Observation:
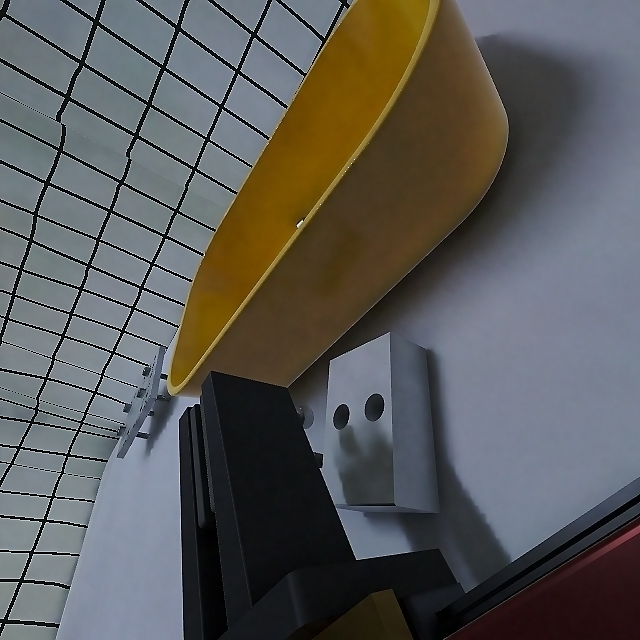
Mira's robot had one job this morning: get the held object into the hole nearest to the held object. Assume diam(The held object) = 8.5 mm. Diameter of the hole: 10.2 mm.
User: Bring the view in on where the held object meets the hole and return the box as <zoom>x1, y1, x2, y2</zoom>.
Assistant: <zoom>270, 390, 370, 490</zoom>
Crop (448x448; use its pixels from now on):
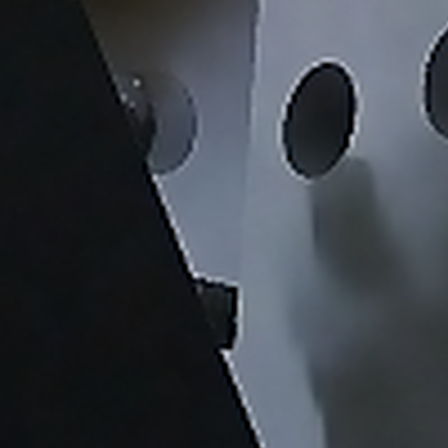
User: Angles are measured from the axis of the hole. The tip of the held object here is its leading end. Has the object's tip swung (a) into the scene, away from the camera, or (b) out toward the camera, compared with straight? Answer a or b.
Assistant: a
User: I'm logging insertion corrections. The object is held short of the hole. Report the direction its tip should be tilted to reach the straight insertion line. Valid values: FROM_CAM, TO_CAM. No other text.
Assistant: TO_CAM
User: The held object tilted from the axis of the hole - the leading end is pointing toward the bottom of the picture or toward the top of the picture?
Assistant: up
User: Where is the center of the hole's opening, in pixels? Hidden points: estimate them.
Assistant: x=318, y=119
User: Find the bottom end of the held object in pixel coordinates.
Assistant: x=162, y=122
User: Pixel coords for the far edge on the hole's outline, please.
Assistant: x=286, y=110
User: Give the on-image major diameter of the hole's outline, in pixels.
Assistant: 118 px
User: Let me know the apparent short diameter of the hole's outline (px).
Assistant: 69 px
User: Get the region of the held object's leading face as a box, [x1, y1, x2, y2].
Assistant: [127, 70, 199, 174]
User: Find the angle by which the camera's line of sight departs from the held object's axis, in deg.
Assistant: 44°
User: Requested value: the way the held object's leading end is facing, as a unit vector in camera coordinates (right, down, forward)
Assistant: [0.67, 0.17, 0.72]
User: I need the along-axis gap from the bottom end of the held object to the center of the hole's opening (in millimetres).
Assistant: 15.3 mm
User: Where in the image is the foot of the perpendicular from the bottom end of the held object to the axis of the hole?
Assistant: x=180, y=77
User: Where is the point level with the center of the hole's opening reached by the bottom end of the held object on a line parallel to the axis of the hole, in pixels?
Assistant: x=302, y=162
